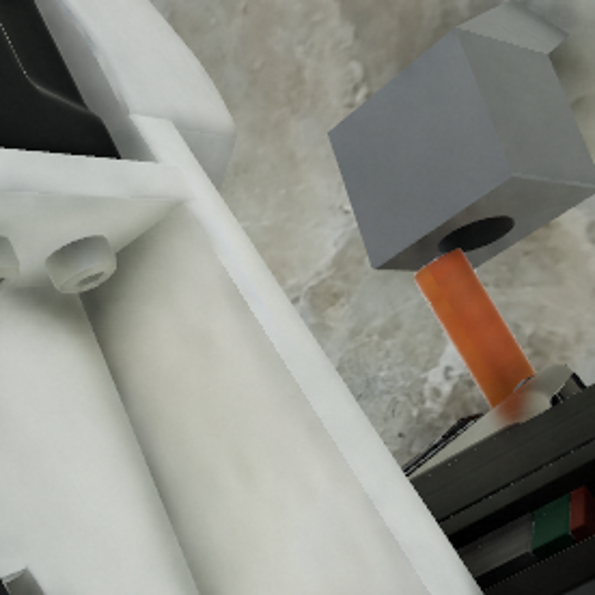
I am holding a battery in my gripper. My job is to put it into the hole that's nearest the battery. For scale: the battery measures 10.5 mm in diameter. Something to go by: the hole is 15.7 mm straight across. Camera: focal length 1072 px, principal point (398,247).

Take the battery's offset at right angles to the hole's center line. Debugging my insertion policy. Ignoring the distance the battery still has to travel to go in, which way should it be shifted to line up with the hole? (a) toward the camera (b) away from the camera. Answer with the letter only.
b
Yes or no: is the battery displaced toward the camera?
Yes
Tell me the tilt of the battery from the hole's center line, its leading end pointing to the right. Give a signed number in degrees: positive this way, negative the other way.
-11
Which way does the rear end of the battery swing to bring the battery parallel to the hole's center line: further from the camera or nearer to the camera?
Nearer
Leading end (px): (434,260)
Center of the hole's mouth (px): (476,235)
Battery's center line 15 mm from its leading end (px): (477,330)
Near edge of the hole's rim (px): (472,222)
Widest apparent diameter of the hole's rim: 82 px
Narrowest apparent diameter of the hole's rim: 26 px
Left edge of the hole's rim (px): (437,249)
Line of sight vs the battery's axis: 86°
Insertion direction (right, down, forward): [-0.31, -0.89, 0.33]
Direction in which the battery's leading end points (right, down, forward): [-0.51, -0.85, 0.10]
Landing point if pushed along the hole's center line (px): (427,240)
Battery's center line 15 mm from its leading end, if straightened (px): (461,335)
